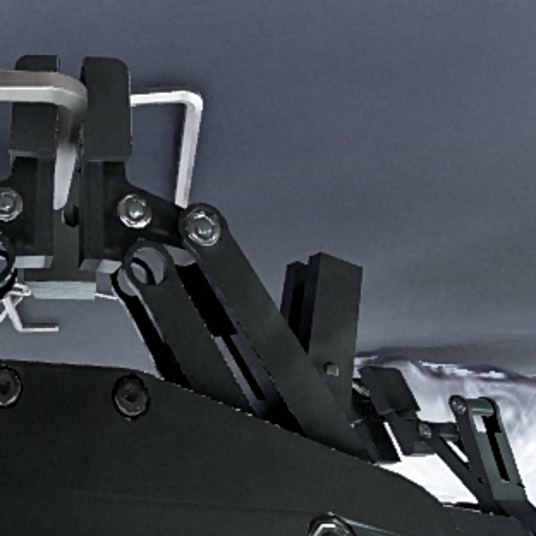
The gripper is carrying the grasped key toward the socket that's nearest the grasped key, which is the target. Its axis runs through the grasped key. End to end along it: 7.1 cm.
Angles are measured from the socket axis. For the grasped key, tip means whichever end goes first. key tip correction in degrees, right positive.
5
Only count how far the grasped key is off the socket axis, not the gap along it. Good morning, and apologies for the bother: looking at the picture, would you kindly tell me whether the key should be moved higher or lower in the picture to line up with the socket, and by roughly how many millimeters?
Higher, by 2.7 mm
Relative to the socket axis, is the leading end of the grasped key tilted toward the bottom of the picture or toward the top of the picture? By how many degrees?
up, 1 degree
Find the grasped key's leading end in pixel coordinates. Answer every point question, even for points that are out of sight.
(56, 199)
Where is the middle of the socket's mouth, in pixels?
(72, 215)
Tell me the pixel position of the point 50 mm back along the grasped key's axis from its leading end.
(67, 131)
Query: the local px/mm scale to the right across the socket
3.2
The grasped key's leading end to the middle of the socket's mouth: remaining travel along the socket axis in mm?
Hard to tell from nearly end-on: probably 15 to 34 mm. A side view would help.
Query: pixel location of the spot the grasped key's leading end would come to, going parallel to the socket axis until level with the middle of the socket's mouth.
(60, 225)
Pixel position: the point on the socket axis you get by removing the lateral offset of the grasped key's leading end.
(70, 189)
